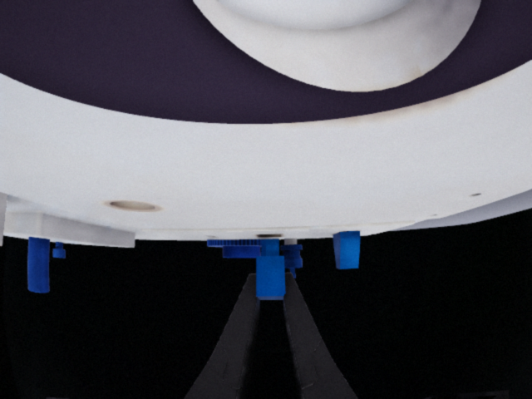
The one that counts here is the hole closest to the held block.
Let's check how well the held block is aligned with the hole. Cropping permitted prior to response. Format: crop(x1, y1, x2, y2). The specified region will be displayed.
crop(220, 200, 330, 310)
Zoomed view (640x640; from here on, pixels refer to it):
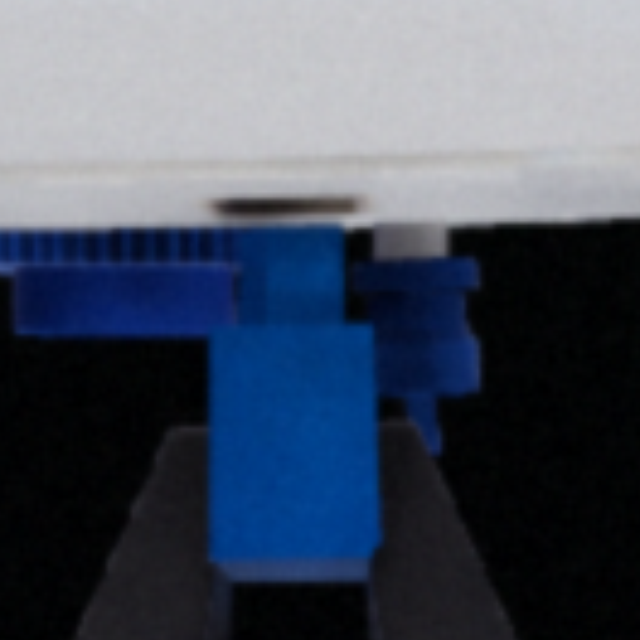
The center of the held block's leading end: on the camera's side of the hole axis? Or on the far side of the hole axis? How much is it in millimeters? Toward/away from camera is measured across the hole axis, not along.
Can't tell exactly from this view: somewhere between 12 mm to the camera's side and 11 mm to the far side. I'd look again from closer, or from another side.
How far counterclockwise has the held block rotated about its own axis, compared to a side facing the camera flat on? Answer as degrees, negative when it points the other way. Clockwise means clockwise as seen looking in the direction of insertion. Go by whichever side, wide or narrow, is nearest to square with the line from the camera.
-0.8
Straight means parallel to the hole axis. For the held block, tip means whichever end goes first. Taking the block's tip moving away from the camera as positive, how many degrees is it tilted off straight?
14.4°
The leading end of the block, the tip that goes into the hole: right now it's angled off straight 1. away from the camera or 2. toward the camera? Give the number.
1
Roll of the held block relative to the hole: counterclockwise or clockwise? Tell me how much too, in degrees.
clockwise, 3.7°
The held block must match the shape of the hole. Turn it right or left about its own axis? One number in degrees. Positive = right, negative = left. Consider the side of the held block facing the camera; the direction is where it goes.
-3.7
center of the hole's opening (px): (285, 207)
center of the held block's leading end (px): (290, 255)
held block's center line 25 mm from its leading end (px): (295, 560)
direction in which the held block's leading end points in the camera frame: [-0.01, -0.89, 0.45]
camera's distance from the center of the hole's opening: 12.3 cm
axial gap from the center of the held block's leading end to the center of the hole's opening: 4 mm
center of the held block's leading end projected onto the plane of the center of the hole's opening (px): (289, 207)
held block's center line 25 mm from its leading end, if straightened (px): (296, 557)
